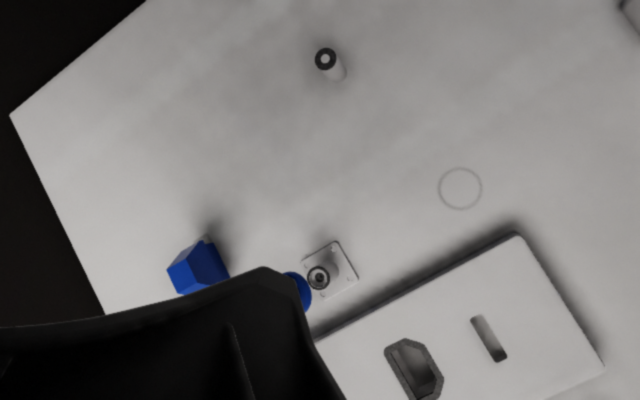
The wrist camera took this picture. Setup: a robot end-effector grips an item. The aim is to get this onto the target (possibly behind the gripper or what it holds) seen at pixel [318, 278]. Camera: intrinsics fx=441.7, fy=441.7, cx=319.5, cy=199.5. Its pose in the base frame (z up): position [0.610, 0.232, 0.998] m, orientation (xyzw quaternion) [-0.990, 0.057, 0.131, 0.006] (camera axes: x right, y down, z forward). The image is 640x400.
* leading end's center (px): x=293, y=293
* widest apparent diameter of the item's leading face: 46 px
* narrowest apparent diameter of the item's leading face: 36 px
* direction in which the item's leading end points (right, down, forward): [0.50, -0.06, 0.86]
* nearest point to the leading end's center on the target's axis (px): x=306, y=285
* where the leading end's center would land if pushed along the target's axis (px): x=305, y=285

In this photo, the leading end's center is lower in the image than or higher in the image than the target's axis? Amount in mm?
3 mm lower

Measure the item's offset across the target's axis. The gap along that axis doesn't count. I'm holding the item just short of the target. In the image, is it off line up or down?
down

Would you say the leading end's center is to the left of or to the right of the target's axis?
left

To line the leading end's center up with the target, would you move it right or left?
right

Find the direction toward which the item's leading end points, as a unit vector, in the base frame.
[0.27, 0.03, -0.96]

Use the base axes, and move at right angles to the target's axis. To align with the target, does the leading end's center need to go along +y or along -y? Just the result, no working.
+y

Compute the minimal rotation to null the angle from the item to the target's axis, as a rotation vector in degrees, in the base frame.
[-1, 15, 0]

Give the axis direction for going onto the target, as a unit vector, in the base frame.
[0.00, 0.00, -1.00]

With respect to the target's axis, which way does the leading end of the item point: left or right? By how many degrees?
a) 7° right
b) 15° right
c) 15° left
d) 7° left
b

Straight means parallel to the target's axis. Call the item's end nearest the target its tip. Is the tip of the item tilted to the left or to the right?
The tip is tilted to the right.
